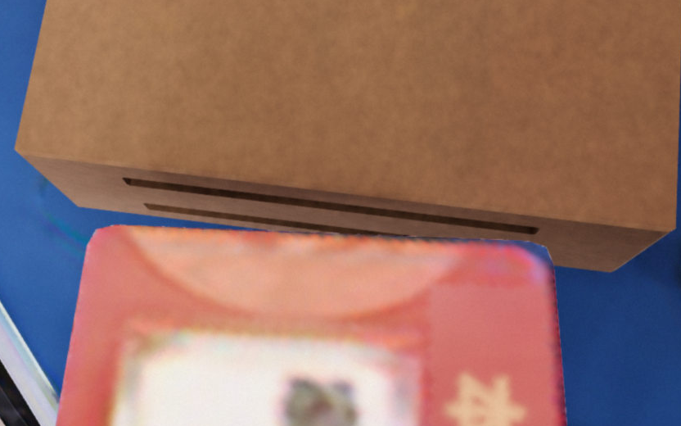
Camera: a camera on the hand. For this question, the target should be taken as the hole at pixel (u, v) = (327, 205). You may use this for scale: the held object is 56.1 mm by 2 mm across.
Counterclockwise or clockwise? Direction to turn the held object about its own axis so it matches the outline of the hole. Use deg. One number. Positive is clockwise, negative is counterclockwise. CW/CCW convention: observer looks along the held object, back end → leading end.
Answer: 0

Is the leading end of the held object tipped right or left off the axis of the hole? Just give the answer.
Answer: Left

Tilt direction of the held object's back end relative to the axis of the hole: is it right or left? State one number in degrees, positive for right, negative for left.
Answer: +4

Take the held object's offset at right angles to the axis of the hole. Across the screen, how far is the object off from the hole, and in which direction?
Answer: 0.6 mm to the left

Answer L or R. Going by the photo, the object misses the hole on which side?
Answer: L

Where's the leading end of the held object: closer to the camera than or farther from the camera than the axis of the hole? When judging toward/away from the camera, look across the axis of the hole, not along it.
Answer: Closer

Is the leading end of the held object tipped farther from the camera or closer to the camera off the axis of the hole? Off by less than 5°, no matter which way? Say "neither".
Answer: Farther

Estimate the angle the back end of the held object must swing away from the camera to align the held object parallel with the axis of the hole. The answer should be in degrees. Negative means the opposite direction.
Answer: +16

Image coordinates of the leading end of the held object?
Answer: [319, 235]

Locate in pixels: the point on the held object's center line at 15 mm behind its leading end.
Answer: [313, 353]

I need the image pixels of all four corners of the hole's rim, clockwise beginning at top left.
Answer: [121, 177], [540, 227], [535, 234], [127, 185]

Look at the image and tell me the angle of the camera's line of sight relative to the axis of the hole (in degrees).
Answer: 78

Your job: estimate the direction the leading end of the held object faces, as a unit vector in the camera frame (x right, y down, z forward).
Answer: [0.05, -0.83, 0.55]

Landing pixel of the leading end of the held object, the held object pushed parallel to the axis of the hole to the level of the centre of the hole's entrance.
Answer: [327, 171]
